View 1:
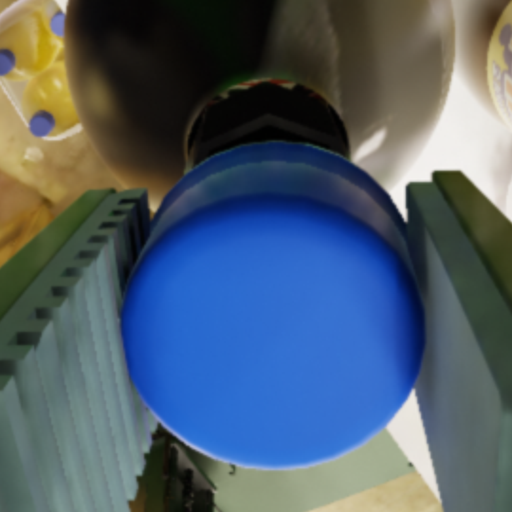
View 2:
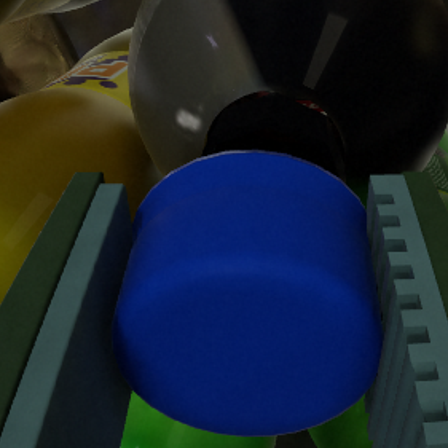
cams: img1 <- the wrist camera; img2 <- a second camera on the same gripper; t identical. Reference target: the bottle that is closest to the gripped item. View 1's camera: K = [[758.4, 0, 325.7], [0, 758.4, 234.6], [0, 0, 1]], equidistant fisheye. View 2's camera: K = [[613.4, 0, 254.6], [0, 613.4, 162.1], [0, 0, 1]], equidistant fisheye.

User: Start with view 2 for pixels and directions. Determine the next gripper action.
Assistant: Swing the gripped item's tail end 6 deg left and 9 deg closer to the camera, pivoting on its leading end. Then push it straight on.
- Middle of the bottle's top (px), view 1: (271, 202)
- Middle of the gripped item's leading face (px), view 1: (278, 275)
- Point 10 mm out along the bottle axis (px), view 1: (274, 237)
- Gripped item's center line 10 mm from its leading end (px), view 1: (274, 312)
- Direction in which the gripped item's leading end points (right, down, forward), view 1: [-0.02, -0.33, 0.94]
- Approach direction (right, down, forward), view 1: [-0.10, -0.48, 0.87]
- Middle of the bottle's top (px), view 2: (265, 195)
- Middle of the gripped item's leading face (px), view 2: (252, 256)
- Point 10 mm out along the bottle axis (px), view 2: (259, 224)
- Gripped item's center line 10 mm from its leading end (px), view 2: (249, 312)
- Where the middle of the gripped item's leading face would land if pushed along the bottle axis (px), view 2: (265, 194)
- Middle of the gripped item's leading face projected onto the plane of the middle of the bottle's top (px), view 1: (271, 202)
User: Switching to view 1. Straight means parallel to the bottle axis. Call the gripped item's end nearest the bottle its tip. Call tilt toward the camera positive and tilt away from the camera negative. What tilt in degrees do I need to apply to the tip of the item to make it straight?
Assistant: +10°
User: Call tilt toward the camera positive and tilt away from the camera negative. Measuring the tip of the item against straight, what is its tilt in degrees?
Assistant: -10°
